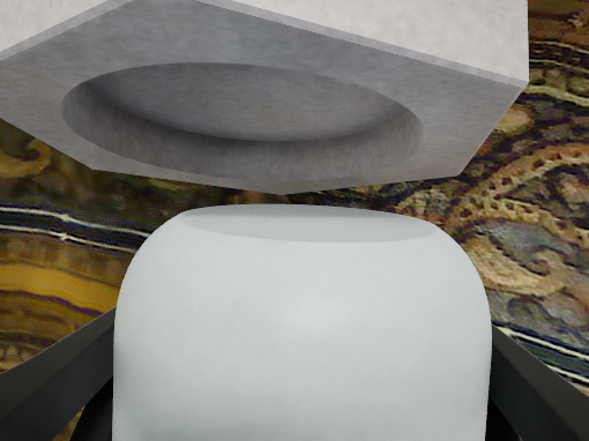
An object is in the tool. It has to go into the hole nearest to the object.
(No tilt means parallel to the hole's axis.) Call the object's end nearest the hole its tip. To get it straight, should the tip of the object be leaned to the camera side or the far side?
Lean it 17° to the far side.
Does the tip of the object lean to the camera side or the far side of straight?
It leans to the camera side, by 17°.
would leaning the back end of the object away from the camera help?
no
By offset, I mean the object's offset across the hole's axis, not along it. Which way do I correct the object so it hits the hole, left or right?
left
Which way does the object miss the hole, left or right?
right
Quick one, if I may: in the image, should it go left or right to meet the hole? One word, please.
left
